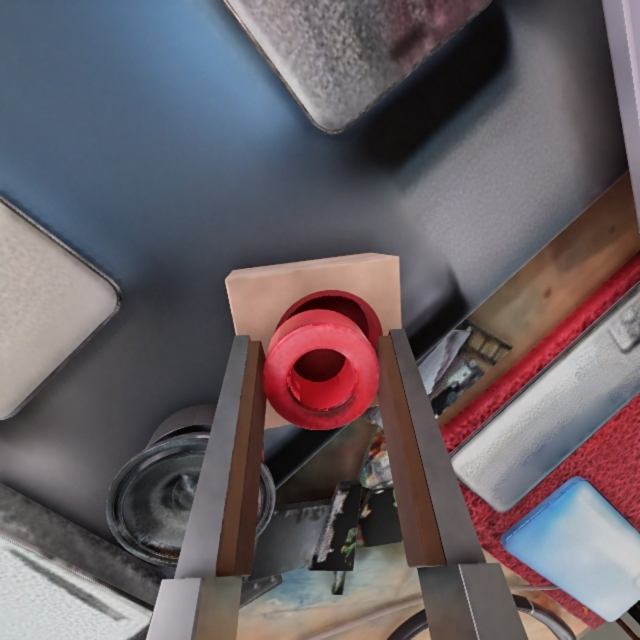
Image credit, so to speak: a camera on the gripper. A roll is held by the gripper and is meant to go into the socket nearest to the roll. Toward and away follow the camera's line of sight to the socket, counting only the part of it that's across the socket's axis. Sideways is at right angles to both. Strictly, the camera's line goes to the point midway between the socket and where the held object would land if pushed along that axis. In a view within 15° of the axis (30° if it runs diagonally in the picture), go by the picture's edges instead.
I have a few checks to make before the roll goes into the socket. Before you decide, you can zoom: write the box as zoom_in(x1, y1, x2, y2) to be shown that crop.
zoom_in(180, 210, 440, 470)
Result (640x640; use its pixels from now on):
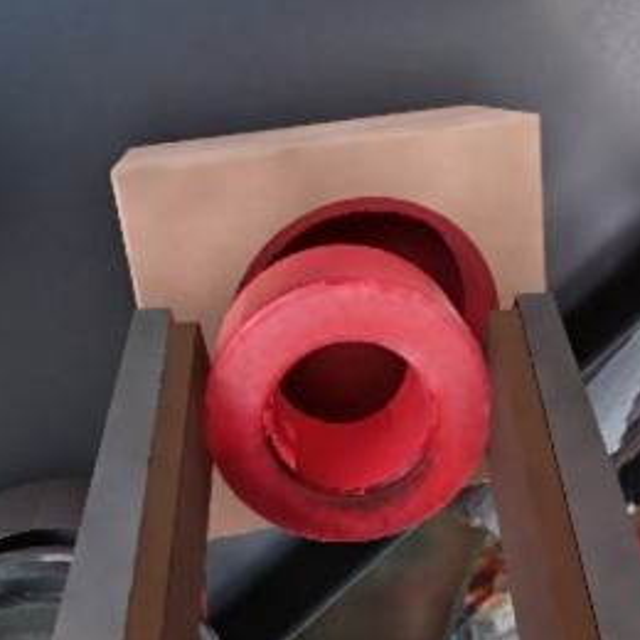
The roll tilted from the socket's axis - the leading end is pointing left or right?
Right
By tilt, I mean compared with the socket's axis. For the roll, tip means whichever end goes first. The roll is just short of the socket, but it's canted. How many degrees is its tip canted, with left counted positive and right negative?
-5.9°
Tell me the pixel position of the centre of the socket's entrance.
[368, 334]
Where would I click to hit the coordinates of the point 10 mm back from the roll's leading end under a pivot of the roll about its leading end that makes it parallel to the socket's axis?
[357, 396]
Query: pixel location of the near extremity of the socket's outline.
[309, 226]
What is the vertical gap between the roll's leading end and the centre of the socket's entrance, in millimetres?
7.0 mm
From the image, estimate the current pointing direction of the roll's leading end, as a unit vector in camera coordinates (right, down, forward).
[-0.07, -0.27, 0.96]
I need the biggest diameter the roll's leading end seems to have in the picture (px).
247 px
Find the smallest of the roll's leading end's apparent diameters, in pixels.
227 px
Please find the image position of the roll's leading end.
[340, 362]
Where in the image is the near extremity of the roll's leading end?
[281, 257]
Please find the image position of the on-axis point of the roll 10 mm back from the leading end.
[347, 397]
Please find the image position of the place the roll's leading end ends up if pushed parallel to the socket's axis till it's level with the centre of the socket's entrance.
[331, 342]
